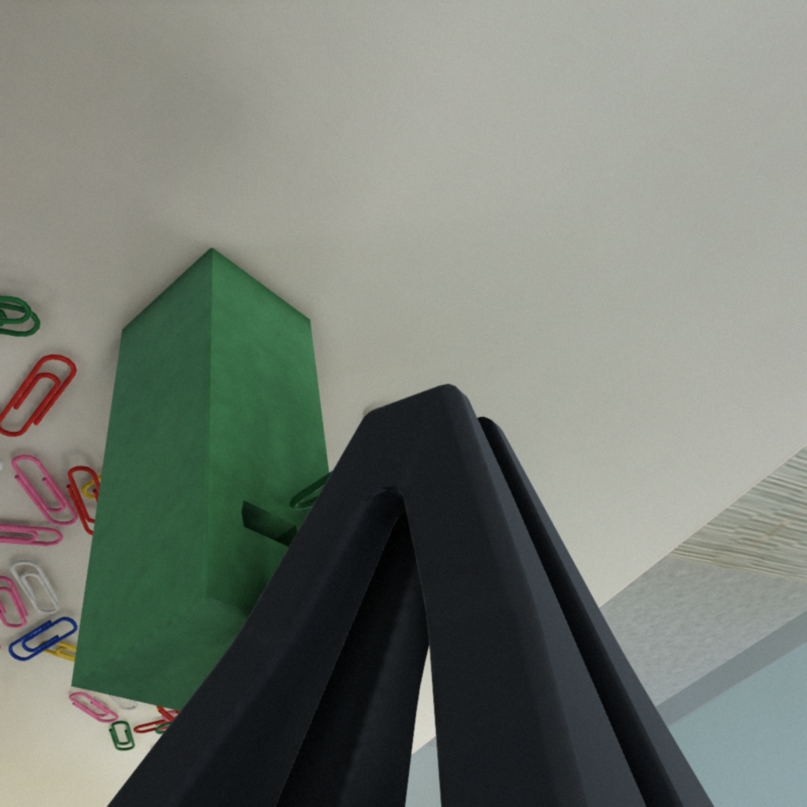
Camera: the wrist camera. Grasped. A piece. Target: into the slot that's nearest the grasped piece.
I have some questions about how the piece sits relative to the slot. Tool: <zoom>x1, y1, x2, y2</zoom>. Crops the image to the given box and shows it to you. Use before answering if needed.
<zoom>180, 450, 340, 610</zoom>
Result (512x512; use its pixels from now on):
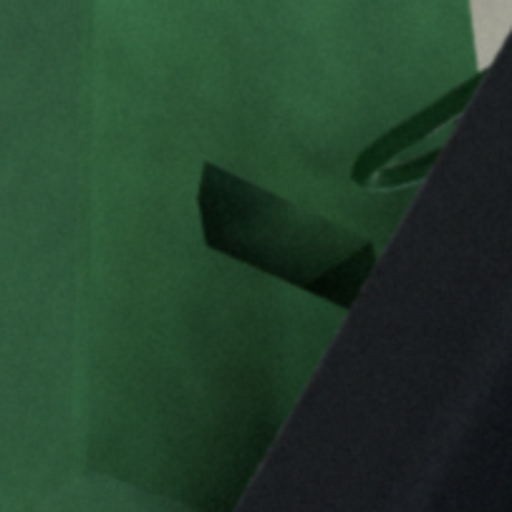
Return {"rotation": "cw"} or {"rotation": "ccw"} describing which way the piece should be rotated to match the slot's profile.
{"rotation": "cw"}
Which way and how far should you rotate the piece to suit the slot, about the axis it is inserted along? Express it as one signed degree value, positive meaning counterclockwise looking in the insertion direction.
-26.8°
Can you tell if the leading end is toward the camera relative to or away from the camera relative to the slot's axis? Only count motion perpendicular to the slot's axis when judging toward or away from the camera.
away
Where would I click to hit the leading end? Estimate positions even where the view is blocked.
(369, 184)
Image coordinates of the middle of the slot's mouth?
(292, 243)
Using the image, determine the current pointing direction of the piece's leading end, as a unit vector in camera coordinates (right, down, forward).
[-0.78, 0.52, 0.34]
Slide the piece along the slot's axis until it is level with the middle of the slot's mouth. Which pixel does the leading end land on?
(330, 210)
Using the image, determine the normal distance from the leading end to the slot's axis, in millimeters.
3.8 mm
